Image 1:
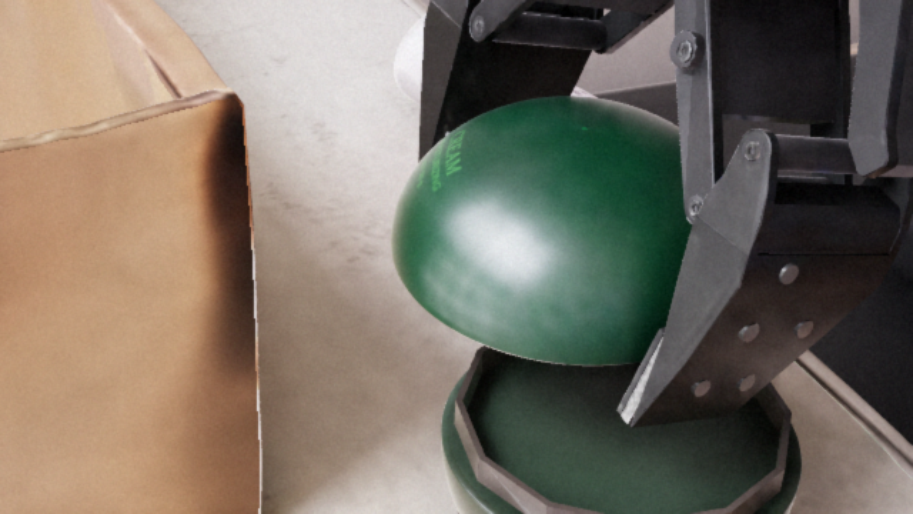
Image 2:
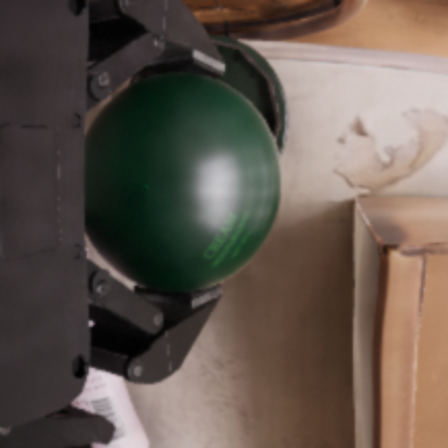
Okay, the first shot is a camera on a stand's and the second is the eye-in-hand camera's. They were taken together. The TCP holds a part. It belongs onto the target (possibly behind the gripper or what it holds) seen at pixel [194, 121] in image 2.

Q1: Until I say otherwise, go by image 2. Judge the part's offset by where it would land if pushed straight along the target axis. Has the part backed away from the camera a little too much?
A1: No
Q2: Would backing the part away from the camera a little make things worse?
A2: No
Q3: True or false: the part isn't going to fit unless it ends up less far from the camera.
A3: False
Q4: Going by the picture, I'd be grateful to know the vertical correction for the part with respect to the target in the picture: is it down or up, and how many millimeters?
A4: Up, 22.4 mm
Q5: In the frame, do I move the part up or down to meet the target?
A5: up
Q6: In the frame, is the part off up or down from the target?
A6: down
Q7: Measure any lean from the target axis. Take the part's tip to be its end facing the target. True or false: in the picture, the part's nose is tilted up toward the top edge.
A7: False
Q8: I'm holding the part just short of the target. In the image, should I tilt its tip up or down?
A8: Up
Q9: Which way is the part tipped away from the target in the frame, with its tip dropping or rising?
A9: dropping
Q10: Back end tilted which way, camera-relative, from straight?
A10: Toward the camera.
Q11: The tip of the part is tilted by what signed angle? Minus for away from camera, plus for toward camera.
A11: -2°
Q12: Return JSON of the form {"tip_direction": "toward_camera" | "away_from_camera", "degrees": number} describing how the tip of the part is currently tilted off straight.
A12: {"tip_direction": "away_from_camera", "degrees": 2}
